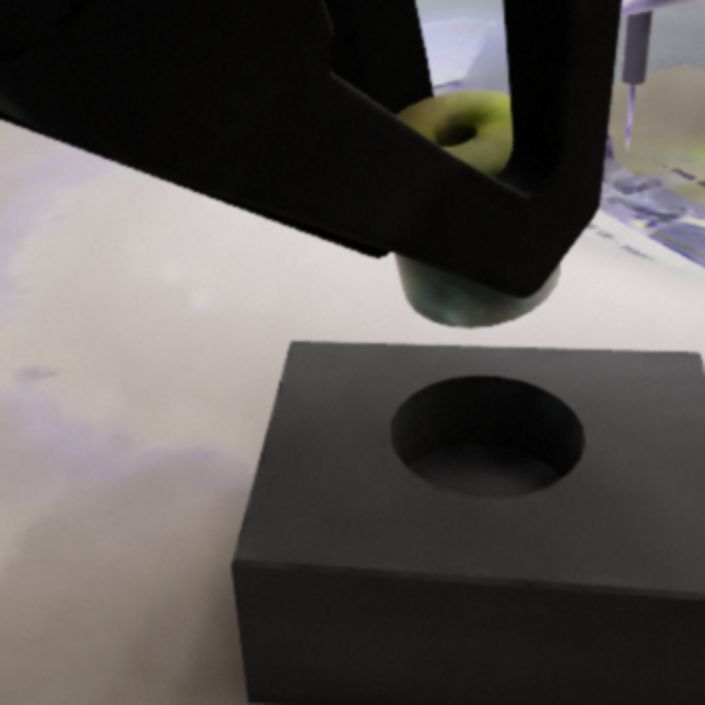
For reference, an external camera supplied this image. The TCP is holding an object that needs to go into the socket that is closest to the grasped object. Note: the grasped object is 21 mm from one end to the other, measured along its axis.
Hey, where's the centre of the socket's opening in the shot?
(485, 431)

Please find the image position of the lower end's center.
(479, 274)

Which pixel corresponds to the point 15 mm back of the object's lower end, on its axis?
(463, 173)

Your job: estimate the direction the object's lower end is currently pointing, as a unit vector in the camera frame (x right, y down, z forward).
[0.27, 0.76, 0.59]

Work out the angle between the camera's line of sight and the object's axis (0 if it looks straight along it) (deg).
52.0

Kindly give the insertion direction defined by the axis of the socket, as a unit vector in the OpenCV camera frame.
[0.09, 0.86, 0.51]

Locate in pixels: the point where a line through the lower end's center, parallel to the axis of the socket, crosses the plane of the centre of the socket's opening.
(474, 422)

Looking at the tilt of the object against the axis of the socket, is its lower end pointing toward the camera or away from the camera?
Away

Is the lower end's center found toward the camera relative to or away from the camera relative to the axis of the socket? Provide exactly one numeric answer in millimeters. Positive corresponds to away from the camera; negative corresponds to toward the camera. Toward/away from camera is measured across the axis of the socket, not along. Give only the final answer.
+2

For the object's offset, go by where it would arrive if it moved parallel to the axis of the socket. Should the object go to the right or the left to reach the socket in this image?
The right

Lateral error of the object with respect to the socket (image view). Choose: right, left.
Left

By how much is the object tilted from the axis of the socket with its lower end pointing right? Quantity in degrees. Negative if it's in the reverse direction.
+8.6

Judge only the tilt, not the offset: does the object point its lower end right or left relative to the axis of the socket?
Right

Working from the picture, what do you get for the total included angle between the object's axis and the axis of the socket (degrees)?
12.8
